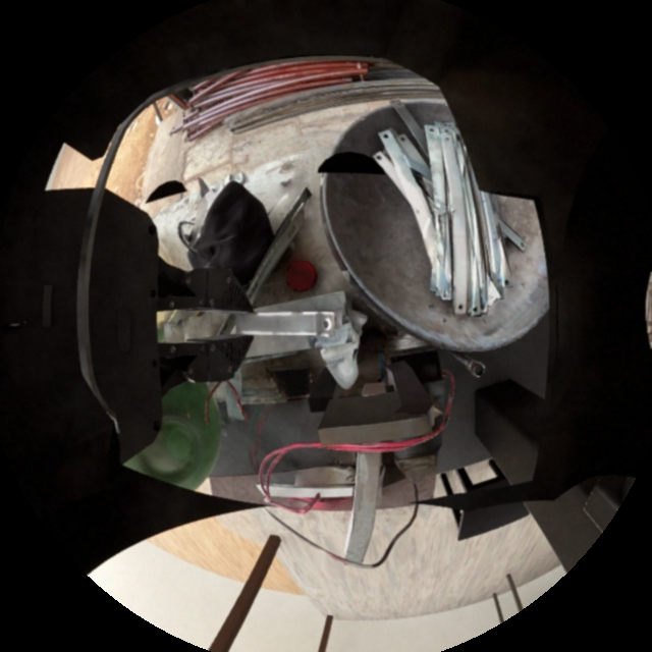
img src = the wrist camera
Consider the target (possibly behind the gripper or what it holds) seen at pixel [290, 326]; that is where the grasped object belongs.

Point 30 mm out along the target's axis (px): x=280, y=329
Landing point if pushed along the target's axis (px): x=298, y=318

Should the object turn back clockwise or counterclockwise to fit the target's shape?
counterclockwise

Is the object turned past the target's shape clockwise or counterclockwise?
clockwise

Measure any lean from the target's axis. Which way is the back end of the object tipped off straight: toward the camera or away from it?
The back end is tipped toward the camera.

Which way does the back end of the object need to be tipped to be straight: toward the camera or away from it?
The back end needs to be tipped away from the camera.

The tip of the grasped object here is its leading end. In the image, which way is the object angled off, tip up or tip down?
Tip up

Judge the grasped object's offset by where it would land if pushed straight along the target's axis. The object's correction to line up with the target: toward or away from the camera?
Away
